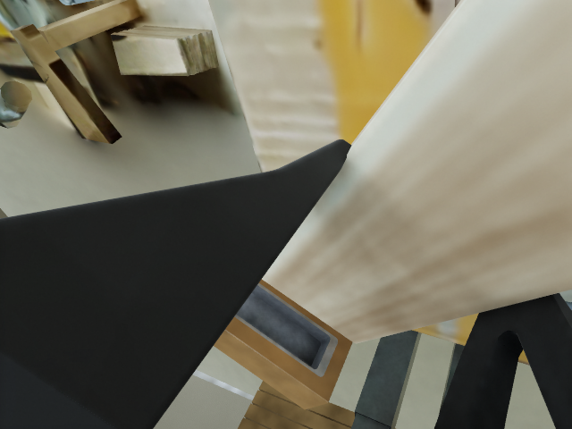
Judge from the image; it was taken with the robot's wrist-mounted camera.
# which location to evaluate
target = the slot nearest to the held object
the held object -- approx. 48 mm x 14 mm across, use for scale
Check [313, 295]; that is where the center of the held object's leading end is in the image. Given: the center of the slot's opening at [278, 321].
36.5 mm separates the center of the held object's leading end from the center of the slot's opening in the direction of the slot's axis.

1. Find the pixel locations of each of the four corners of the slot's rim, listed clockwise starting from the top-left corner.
[242, 274], [331, 337], [316, 370], [222, 304]
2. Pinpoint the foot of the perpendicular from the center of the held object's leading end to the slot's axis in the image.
[311, 294]
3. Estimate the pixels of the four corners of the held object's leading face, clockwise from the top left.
[272, 247], [370, 315], [355, 345], [254, 275]
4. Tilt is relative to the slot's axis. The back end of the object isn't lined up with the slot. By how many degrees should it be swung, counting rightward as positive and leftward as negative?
+6.2°
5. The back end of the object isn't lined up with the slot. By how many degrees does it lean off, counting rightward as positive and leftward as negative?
-6.2°
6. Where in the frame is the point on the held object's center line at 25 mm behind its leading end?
[337, 279]
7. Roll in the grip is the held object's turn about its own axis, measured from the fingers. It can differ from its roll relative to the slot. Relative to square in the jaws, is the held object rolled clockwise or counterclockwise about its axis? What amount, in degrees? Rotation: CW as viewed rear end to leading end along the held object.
0.8 degrees clockwise
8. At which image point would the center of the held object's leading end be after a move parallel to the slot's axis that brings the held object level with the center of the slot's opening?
[279, 321]
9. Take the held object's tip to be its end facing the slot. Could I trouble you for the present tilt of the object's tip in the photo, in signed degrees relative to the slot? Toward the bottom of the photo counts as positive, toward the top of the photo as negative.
-8.2°
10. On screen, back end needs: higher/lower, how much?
Higher, 8.2°
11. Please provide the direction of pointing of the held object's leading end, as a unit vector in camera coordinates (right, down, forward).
[-0.27, 0.39, 0.88]
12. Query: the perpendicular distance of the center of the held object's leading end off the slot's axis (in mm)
1
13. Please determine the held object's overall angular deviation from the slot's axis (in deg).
10.3
